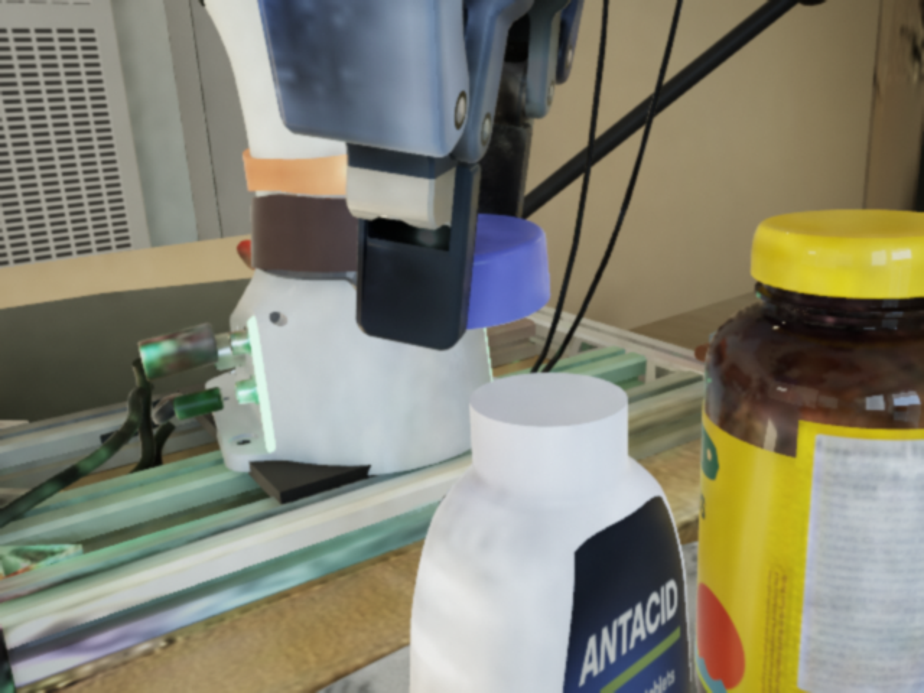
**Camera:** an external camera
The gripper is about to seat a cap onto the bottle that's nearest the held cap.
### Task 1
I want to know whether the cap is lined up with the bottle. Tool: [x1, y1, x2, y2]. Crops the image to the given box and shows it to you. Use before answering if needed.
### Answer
[150, 140, 660, 650]
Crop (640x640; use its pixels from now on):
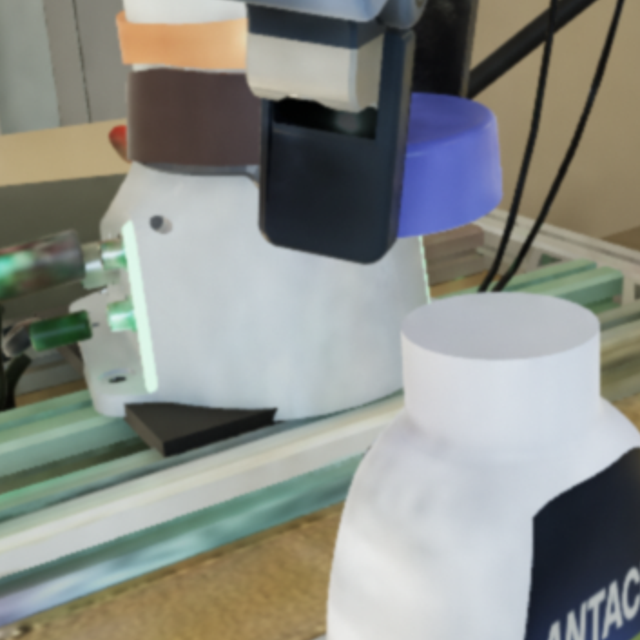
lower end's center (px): (390, 200)
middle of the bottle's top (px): (499, 322)
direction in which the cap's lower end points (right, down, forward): [0.06, 0.92, 0.39]
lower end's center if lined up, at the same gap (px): (496, 203)
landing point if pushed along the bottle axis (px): (397, 314)

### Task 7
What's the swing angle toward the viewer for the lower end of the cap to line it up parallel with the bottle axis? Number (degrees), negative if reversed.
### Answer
6

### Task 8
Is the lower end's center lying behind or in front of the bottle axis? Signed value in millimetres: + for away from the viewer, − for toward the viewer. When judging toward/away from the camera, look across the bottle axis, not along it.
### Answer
6

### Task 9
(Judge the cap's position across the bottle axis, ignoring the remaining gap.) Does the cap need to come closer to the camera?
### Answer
Yes.
